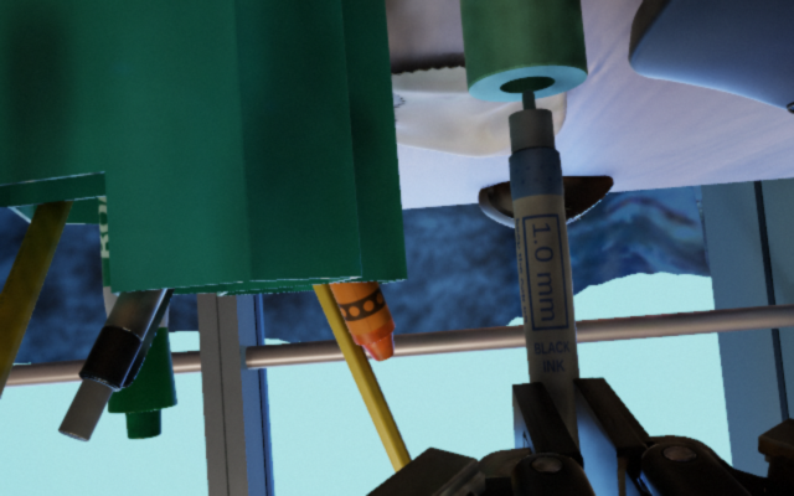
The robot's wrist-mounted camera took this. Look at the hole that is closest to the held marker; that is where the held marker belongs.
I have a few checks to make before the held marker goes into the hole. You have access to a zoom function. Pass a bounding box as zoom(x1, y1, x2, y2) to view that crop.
zoom(420, 20, 680, 280)
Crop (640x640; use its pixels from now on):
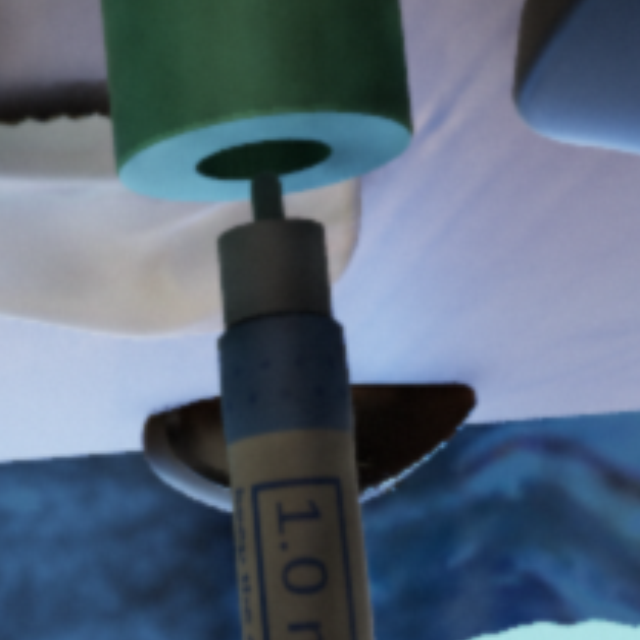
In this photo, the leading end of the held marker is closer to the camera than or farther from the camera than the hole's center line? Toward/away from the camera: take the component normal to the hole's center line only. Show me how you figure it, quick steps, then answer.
Leading end at (264, 171), hole at (263, 160)
Gap along the axis ≈ 2.0 mm
Pushed straight in, it lands at (262, 151)
Its miss has a component of 8.8 px closer to the camera
Scale that way ≈ 2.85 px/mm
Offset = 8.8 / 2.85 = 3.1 mm
Answer: Closer
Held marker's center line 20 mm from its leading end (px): (282, 370)
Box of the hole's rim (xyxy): [195, 138, 331, 180]
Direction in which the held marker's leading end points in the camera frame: [-0.06, -0.99, 0.14]
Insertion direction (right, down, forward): [-0.08, -0.99, 0.08]
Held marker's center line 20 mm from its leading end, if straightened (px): (283, 373)
